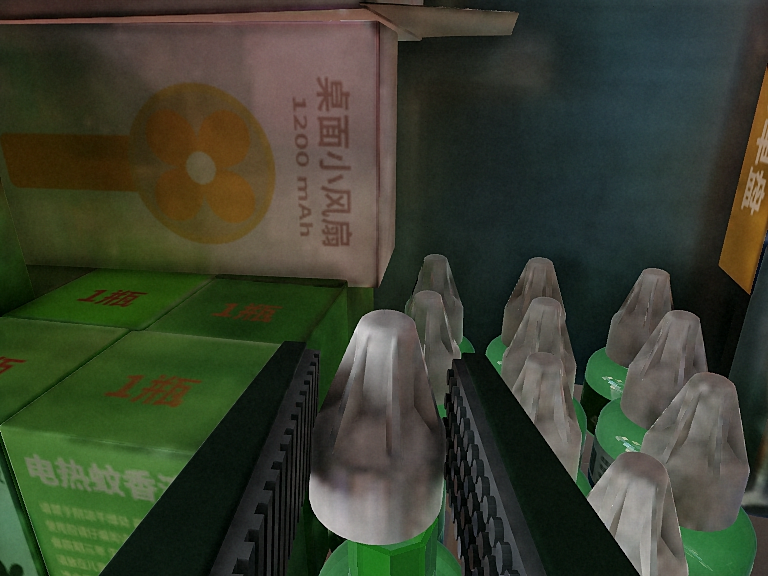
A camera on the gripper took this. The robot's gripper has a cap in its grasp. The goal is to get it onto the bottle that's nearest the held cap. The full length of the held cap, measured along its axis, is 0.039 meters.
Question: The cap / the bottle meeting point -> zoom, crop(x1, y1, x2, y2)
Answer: crop(190, 166, 600, 576)
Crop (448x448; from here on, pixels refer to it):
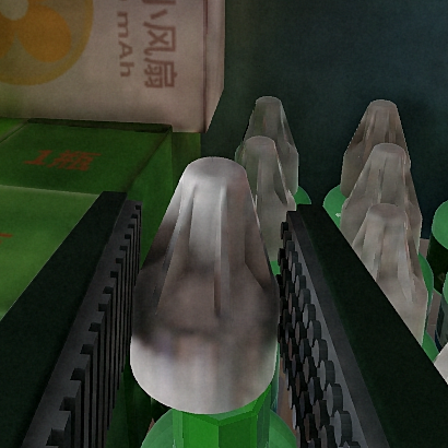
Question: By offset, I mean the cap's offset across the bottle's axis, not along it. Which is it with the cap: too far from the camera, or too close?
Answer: Too close to the camera, 11 mm.
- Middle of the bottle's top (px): (221, 384)
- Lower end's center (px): (202, 356)
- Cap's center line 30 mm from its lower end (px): (212, 216)
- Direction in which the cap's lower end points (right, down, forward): [-0.06, 0.93, 0.37]
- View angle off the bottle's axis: 44 degrees
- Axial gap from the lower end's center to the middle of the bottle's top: 18 mm
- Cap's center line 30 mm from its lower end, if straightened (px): (201, 217)
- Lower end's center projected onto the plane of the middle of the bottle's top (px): (203, 427)
